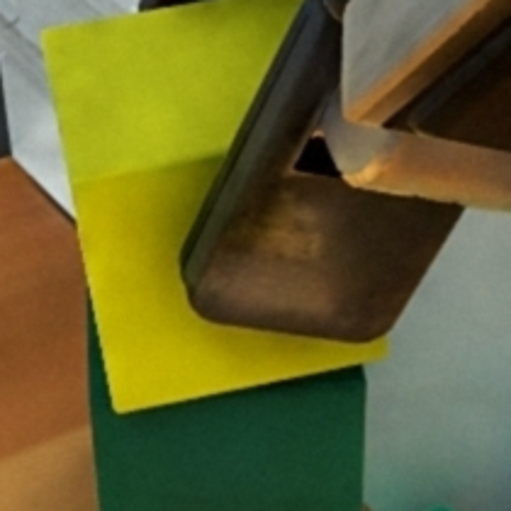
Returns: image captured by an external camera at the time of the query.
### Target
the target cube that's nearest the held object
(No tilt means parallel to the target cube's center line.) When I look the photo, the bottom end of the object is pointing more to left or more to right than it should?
right
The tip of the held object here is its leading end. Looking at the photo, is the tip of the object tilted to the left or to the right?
To the right.
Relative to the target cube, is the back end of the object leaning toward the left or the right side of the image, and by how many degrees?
Toward the left side, 5 degrees
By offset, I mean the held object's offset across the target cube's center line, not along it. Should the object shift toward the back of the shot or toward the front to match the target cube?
Toward the back
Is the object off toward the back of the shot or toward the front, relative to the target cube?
Toward the front
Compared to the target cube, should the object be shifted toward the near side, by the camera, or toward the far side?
Toward the far side, 1.9 mm.
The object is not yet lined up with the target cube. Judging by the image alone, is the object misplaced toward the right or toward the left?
Toward the right
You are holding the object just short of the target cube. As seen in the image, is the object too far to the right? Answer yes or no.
Yes
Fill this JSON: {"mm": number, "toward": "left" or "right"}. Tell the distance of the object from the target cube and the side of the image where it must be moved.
{"mm": 1.1, "toward": "left"}
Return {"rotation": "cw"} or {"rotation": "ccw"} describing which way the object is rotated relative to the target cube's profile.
{"rotation": "ccw"}
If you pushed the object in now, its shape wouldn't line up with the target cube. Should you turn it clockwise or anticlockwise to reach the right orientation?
Turn it clockwise.
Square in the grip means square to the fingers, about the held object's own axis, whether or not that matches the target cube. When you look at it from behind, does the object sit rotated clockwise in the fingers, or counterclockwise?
counterclockwise
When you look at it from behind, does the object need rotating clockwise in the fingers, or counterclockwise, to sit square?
clockwise
